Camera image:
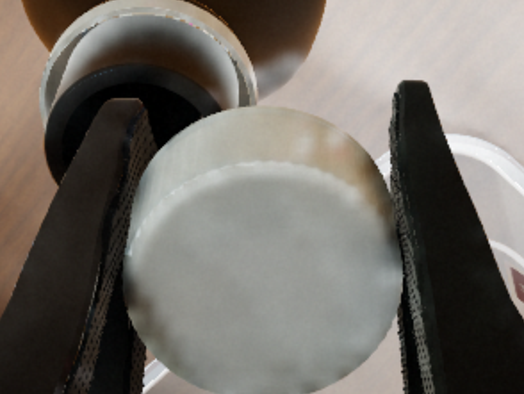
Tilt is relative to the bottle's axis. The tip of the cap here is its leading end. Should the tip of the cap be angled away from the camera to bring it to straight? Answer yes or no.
no
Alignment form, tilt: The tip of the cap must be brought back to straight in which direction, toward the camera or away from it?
The tip must be brought back 4.0° toward the camera.
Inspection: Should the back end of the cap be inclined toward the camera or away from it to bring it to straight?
The back end should be inclined 4.0° away from the camera.
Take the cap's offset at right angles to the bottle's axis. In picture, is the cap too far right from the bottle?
Yes
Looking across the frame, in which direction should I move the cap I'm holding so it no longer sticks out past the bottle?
To the left.
